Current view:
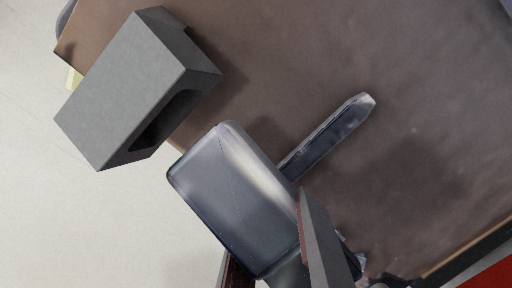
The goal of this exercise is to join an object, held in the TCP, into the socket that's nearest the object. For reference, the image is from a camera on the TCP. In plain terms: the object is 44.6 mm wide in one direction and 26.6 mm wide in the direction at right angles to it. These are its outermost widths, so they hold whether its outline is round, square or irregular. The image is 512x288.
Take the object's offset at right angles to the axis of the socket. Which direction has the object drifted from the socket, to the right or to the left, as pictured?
It has drifted to the right.

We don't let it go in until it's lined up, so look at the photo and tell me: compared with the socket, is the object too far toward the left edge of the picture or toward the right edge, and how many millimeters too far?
Toward the right edge, 4 mm

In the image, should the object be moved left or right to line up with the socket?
Left

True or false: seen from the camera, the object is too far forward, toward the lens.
False

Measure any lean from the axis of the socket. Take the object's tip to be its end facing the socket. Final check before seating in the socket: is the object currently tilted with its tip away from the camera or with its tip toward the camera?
It is tilted with its tip 6° toward the camera.
